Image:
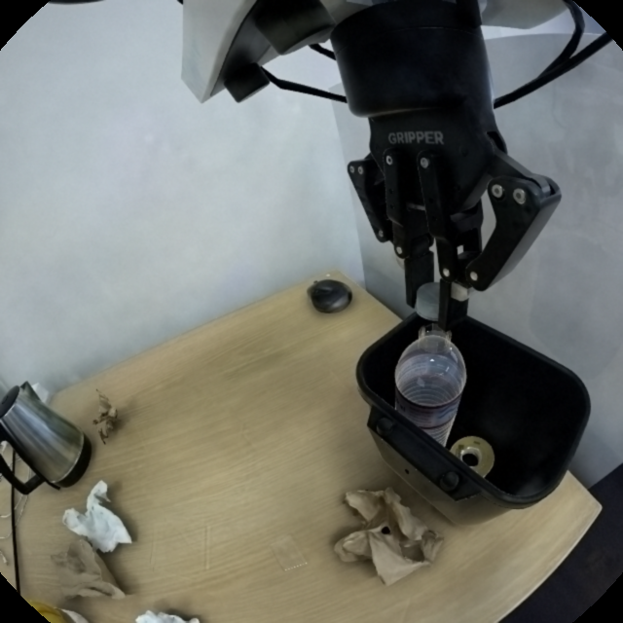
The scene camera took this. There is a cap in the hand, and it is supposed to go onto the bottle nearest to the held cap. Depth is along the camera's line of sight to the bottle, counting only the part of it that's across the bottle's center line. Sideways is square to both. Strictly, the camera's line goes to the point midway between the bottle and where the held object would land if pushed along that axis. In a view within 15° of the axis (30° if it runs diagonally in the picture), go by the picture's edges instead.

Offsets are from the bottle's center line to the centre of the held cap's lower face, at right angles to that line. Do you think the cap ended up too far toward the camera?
Yes

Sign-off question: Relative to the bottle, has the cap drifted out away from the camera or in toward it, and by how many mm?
In toward the camera, 6.4 mm
